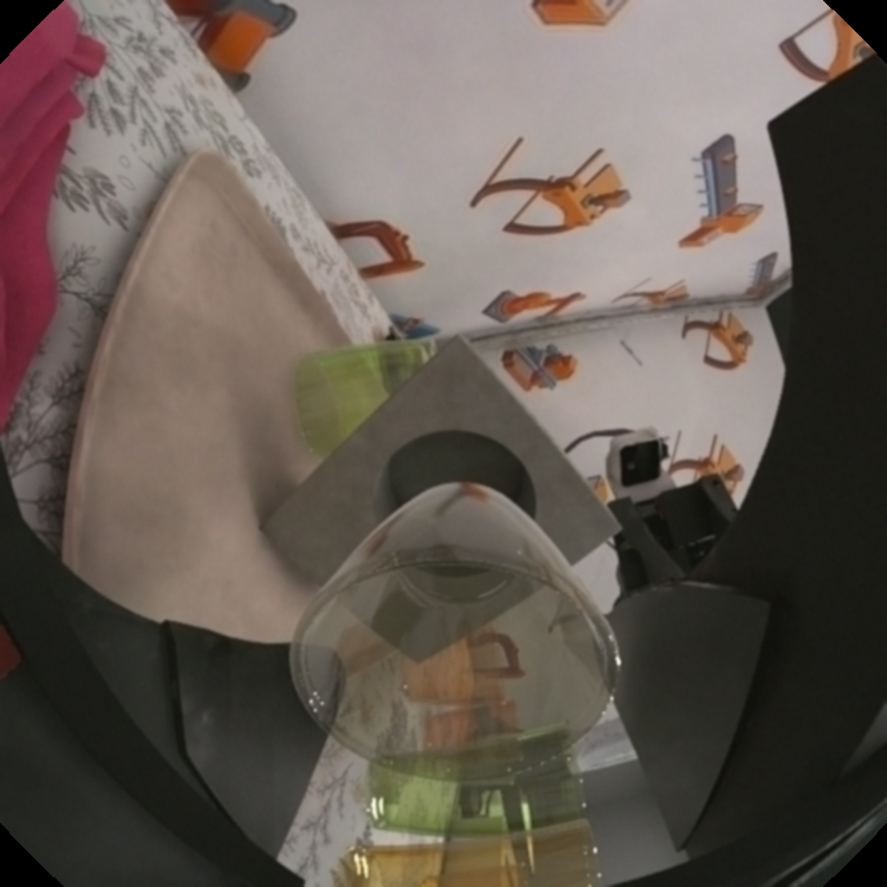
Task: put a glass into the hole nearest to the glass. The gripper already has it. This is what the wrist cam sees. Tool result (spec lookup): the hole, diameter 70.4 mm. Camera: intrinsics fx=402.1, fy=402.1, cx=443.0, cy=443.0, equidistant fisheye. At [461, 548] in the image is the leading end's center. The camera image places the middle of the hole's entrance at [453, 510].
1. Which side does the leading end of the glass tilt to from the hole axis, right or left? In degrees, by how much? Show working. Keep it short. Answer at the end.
Leading end at [461, 548]
50 mm back along its center line: [457, 625]
If it were straight, that would be at [458, 638]
The difference has a component of 1.3 px left
At about 3.56 px/mm, that's 1.3 / 3.56 = 0.4 mm
Its rear end leans asin(0.4 / 50) = 0° that way
Answer: 0°
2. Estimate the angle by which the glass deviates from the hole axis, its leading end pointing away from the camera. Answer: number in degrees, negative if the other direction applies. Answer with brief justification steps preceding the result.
Leading end at [461, 548]
50 mm back along its center line: [457, 625]
If it were straight, that would be at [458, 638]
The difference has a component of 12.0 px closer to the camera
At about 2.49 px/mm, that's 12.0 / 2.49 = 4.8 mm
Its rear end leans asin(4.8 / 50) = 6° that way, so its leading end points farther from the camera
Answer: 6
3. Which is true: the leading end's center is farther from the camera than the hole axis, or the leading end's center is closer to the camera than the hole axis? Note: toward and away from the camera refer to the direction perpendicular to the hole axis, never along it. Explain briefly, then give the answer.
Leading end at [461, 548], hole at [453, 510]
Gap along the axis ≈ 19.2 mm
Pushed straight in, it lands at [461, 524]
Its miss has a component of 14.1 px farther from the camera
Scale that way ≈ 2.06 px/mm
Offset = 14.1 / 2.06 = 6.8 mm
Answer: Farther
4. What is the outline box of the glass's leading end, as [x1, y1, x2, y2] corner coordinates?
[392, 481, 530, 605]
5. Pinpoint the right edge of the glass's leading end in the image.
[530, 550]
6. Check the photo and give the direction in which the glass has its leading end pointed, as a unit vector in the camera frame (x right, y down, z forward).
[0.06, -0.20, 0.98]
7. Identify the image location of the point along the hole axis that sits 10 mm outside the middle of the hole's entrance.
[453, 521]
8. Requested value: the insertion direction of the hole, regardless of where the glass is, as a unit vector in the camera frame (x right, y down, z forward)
[0.05, -0.29, 0.96]
